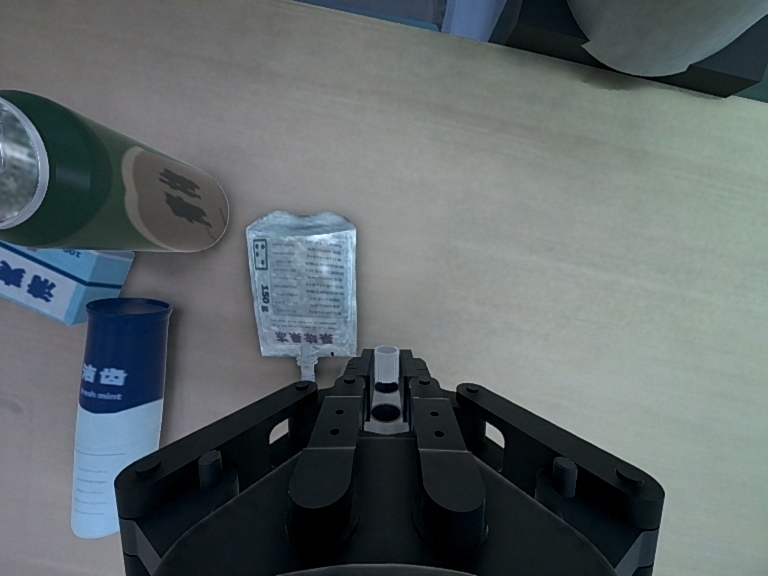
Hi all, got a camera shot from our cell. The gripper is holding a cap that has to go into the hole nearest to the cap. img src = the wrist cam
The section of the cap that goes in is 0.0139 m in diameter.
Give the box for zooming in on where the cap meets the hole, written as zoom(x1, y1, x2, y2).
zoom(330, 310, 470, 450)
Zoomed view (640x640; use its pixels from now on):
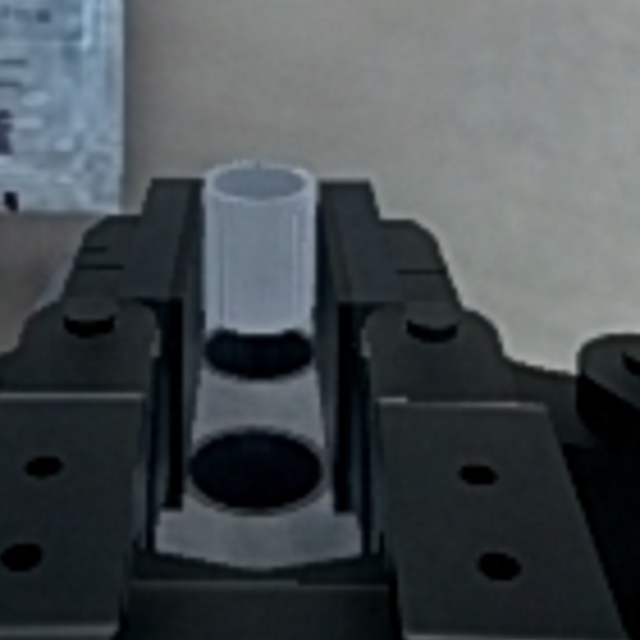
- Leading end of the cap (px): (257, 313)
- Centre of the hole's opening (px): (255, 468)
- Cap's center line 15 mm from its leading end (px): (258, 198)
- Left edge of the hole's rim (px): (186, 467)
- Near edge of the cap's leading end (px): (257, 339)
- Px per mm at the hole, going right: 7.7
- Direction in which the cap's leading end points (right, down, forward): [-0.01, 0.99, 0.12]
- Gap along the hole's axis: 23 mm
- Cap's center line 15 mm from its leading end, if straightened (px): (258, 197)
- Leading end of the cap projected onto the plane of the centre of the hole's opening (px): (255, 484)
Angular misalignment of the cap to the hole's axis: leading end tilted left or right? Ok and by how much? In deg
0°
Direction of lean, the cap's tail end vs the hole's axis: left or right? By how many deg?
0°
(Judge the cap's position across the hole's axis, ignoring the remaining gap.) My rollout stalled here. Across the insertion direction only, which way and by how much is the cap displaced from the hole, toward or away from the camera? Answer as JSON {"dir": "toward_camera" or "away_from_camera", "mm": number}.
{"dir": "toward_camera", "mm": 4}
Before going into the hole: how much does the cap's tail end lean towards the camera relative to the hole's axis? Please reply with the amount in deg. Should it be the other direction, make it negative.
0
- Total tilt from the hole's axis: 0°
